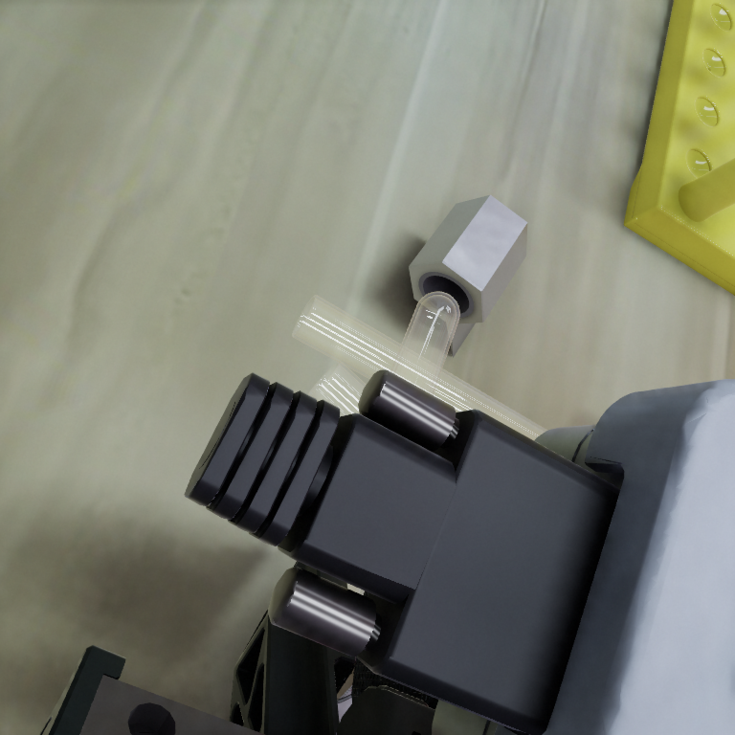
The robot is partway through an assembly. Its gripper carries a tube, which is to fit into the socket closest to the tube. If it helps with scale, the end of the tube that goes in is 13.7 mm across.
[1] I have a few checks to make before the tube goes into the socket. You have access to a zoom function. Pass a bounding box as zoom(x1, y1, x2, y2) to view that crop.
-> zoom(360, 230, 530, 400)
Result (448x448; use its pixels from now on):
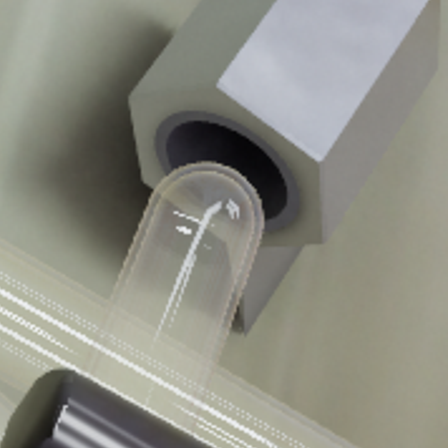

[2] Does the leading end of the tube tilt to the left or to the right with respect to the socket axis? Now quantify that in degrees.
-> Left, 13°

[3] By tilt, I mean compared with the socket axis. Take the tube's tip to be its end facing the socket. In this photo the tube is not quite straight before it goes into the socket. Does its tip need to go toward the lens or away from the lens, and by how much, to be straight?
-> Away from the lens, 3°

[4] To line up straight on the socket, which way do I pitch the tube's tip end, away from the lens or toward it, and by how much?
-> Away from the lens, 3°

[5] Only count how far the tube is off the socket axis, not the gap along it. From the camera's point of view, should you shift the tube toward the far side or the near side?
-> The far side
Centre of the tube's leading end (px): [222, 173]
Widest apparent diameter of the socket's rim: 136 px
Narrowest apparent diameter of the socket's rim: 78 px
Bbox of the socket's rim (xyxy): [166, 121, 287, 221]
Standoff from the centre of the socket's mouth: 1.1 mm
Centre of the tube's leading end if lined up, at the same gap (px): [221, 178]
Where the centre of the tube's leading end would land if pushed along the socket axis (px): [226, 167]
